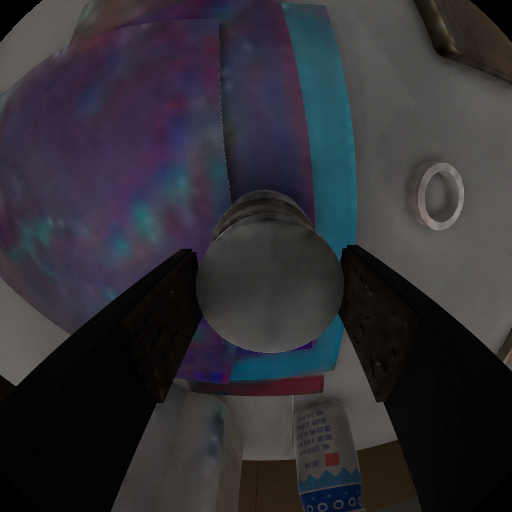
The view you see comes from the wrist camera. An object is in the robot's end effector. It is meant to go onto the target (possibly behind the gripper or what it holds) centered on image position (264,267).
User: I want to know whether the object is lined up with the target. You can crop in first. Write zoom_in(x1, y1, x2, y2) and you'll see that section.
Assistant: zoom_in(170, 120, 380, 330)
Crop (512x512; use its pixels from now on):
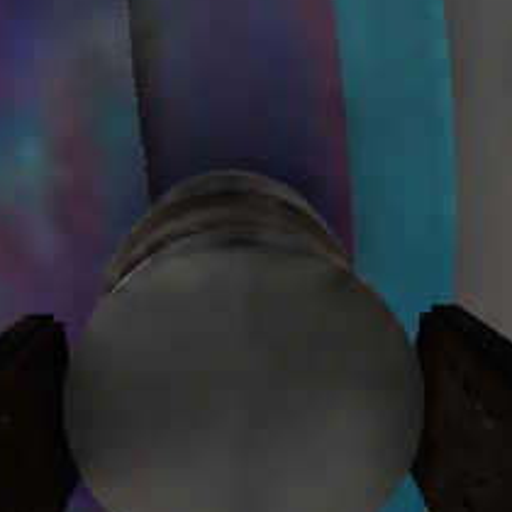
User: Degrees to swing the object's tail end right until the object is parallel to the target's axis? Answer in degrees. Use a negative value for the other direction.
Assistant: 1
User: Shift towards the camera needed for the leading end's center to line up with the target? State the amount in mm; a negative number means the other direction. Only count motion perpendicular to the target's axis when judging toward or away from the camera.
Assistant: 2.2
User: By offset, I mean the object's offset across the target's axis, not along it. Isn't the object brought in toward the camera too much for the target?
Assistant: No
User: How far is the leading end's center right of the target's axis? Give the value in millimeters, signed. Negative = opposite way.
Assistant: 2.2
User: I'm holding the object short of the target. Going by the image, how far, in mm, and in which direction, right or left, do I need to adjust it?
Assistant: 2.2 mm, left
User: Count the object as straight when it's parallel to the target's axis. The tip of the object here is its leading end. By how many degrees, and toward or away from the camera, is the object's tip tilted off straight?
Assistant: 4 degrees, away from the camera.
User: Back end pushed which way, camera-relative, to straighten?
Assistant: Away from the camera.
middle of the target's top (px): [229, 358]
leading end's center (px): [243, 385]
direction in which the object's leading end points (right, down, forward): [0.05, -0.31, 0.95]
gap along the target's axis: 4.9 mm
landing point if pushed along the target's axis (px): [243, 371]
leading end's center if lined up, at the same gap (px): [229, 372]
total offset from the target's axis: 3.2 mm
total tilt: 4°
